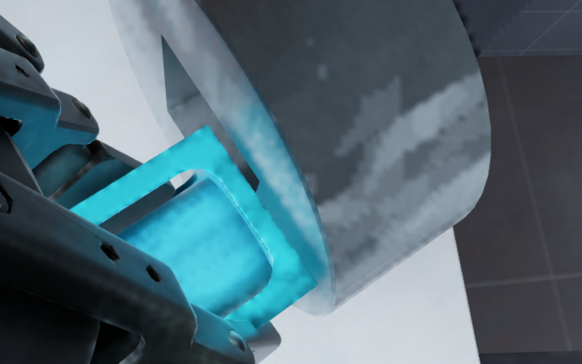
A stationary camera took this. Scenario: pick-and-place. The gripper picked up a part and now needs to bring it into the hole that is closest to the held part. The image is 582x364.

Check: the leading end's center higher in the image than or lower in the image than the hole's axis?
Lower
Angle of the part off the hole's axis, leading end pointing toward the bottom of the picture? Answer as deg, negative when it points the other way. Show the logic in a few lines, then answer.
Leading end at [255, 220]
20 mm back along its center line: [191, 263]
If it were straight, that would be at [190, 260]
The difference has a component of 3.4 px toward the bottom of the picture
At about 3.92 px/mm, that's 3.4 / 3.92 = 0.9 mm
Its back end leans asin(0.9 / 20) = 3° that way, so its leading end points toward the top of the picture
Answer: -3
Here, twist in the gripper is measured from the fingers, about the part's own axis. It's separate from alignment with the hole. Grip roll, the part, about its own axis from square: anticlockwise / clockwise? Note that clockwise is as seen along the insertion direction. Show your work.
Across its leading end, its midline runs from [208, 152] to [304, 291]
Square in the fingers, that would run from [209, 158] to [306, 287]
So it's rolled about 12° clockwise
Answer: Clockwise
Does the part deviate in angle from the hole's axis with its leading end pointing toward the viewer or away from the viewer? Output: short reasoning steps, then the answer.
Leading end at [255, 220]
20 mm back along its center line: [191, 263]
If it were straight, that would be at [190, 260]
The difference has a component of 0.7 px away from the viewer
At about 0.53 px/mm, that's 0.7 / 0.53 = 1.3 mm
Its back end leans asin(1.3 / 20) = 4° that way, so its leading end points toward the viewer
Answer: Toward
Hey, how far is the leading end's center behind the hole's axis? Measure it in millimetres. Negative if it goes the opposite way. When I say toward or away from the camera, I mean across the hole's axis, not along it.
-14.6
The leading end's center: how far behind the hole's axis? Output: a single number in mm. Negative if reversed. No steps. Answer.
-14.6
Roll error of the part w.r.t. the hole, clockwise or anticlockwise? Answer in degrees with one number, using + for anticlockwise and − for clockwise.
-3
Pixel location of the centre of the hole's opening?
[206, 140]
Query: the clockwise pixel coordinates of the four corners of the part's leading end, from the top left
[207, 123], [320, 283], [293, 296], [208, 174]
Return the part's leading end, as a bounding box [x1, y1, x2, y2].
[207, 123, 320, 296]
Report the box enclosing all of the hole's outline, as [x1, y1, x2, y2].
[160, 33, 260, 228]
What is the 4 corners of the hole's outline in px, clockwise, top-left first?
[160, 33], [260, 179], [243, 228], [167, 113]
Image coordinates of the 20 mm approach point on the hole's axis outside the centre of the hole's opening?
[144, 175]
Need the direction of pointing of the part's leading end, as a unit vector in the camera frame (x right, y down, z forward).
[0.81, -0.53, 0.24]
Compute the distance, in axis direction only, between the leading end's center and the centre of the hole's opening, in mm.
2.8 mm
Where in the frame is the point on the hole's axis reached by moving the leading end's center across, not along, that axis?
[198, 145]
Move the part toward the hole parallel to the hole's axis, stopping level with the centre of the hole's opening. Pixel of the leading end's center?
[264, 214]
